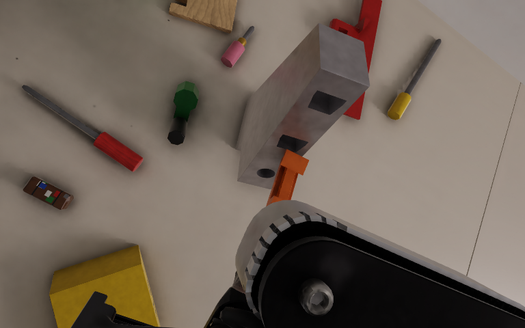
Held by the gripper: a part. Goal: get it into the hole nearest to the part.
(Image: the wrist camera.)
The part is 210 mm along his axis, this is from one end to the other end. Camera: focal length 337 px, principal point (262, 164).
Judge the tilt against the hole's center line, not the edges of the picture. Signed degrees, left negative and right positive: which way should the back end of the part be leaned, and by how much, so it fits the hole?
+13°

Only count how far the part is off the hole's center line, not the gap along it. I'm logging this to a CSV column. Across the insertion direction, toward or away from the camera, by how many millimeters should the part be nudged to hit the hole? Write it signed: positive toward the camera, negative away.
14.3

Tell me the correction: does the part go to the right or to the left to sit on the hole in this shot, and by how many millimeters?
To the left, 2.5 millimeters

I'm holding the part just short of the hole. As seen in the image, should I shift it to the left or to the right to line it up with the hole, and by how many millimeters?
To the left, 2.5 mm

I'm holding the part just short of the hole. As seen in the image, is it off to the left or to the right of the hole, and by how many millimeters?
To the right, 2.5 mm
